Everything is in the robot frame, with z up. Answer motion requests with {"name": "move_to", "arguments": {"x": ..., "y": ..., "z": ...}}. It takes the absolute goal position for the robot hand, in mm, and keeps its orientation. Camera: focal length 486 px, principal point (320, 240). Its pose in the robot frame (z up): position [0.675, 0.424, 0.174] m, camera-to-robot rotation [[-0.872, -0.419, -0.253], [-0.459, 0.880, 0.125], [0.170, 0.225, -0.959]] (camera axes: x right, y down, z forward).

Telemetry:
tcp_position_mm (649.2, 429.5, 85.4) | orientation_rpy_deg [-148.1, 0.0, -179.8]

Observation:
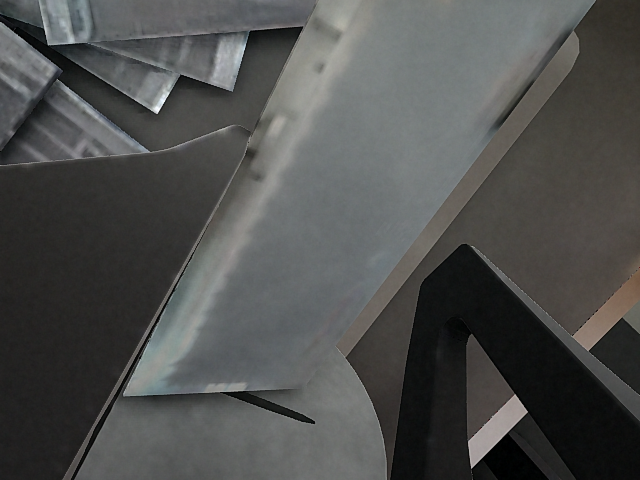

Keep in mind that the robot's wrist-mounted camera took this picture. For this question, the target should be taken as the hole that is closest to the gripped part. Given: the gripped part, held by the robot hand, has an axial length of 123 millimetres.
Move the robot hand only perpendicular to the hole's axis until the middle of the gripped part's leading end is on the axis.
{"name": "move_to", "arguments": {"x": 646.3, "y": 428.3, "z": 82.1}}
